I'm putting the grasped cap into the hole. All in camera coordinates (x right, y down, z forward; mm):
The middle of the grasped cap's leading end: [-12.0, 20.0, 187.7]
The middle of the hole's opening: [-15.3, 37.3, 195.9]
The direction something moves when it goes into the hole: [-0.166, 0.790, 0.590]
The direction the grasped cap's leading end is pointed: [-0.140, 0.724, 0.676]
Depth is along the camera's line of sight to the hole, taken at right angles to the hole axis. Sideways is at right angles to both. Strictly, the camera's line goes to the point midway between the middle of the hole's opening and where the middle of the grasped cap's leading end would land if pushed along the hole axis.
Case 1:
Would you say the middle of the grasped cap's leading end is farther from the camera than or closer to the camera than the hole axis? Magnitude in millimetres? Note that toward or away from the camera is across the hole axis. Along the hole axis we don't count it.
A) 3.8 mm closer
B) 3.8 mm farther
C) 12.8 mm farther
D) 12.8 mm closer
B

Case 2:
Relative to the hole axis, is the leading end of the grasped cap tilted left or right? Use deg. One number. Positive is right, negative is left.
+1

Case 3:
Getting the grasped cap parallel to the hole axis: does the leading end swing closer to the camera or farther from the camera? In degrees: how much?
Closer, 6°
